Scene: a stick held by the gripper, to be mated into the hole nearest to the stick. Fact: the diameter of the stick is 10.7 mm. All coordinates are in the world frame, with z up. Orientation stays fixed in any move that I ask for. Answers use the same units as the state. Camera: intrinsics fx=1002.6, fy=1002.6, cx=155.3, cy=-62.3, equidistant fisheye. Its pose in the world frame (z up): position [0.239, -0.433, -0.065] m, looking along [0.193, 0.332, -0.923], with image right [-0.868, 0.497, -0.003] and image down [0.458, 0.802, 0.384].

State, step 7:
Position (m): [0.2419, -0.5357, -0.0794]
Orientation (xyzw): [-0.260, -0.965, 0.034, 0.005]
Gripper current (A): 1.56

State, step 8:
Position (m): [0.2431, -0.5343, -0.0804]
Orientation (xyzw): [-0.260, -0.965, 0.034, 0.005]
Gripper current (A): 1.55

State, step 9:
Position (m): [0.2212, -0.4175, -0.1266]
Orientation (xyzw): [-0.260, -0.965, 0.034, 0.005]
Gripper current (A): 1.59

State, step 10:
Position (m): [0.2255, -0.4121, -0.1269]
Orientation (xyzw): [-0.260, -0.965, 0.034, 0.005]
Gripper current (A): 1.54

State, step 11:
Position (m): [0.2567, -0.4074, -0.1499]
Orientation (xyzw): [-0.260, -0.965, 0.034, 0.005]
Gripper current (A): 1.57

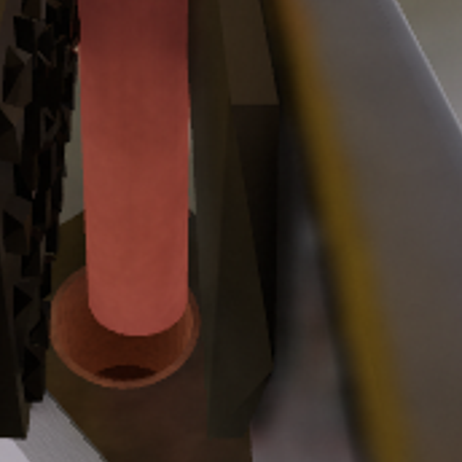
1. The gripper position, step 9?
[0.2212, -0.4175, -0.1266]

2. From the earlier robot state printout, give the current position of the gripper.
[0.2567, -0.4074, -0.1499]

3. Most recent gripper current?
1.57 A

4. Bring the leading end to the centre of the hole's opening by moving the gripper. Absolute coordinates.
[0.2596, -0.4056, -0.1500]
